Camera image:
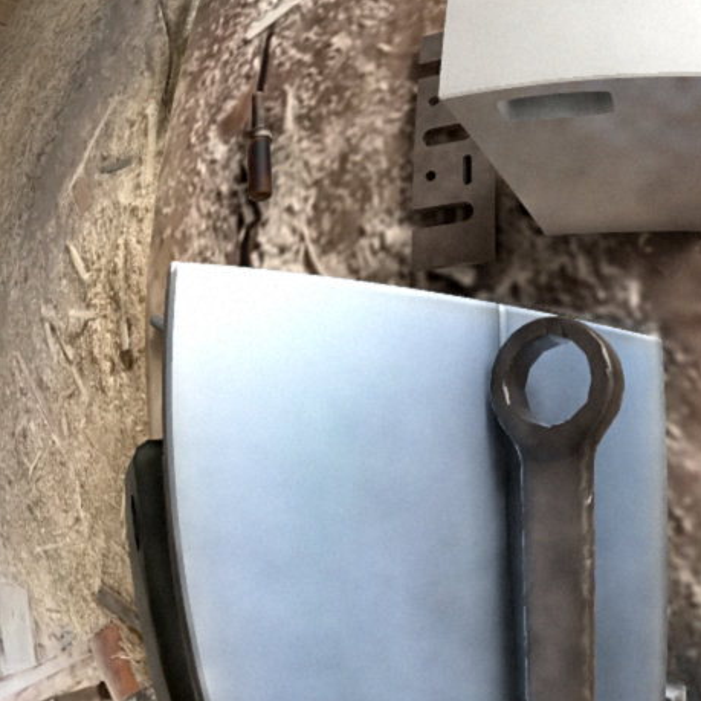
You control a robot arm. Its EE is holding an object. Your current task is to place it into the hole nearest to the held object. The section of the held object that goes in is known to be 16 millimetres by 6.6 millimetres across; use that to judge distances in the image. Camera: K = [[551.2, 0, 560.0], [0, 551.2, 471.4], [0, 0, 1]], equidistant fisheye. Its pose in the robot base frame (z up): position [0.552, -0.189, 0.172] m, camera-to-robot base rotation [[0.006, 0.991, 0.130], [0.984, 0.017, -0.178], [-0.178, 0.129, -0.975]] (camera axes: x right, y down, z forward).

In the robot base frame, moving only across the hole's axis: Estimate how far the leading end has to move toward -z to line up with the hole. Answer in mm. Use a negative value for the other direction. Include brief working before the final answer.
Move to the right ≈ 0.0 mm, along [0.00, 0.98, -0.18]
Move away from the viewer ≈ 8.2 mm, along [0.00, -0.18, -0.98]
z: 0.0 × -0.18 + 8.2 × -0.98 = -8.0 mm
Answer: 8.0

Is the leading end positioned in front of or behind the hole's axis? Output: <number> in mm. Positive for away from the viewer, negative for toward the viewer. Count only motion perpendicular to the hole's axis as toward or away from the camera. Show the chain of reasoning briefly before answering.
Leading end at [556, 320], hole at [556, 106]
Gap along the axis ≈ 34.9 mm
Pushed straight in, it lands at [555, 78]
Its miss has a component of 28.2 px toward the viewer
Scale that way ≈ 3.44 px/mm
Offset = 28.2 / 3.44 = 8.2 mm
Answer: -8.2

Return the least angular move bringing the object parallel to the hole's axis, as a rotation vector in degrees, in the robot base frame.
[0, 7, 0]

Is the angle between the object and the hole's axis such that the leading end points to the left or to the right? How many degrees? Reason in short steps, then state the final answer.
Leading end at [556, 320]
30 mm back along its center line: [554, 565]
If it were straight, that would be at [558, 558]
The difference has a component of 3.4 px to the left
At about 8.02 px/mm, that's 3.4 / 8.02 = 0.4 mm
Its rear end leans asin(0.4 / 30) = 1° that way, so its leading end points to the right
Answer: 1 degree right

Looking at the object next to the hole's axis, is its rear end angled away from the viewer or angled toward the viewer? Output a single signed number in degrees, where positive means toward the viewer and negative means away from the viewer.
7

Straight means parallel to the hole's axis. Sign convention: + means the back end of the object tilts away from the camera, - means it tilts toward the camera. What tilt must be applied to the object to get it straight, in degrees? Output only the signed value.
+7

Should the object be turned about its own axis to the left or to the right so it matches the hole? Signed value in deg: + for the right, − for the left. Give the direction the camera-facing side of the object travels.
11

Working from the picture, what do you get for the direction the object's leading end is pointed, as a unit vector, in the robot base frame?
[-0.99, -0.01, -0.12]
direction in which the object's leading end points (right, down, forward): [0.01, -1.00, -0.01]
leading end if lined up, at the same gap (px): [557, 328]
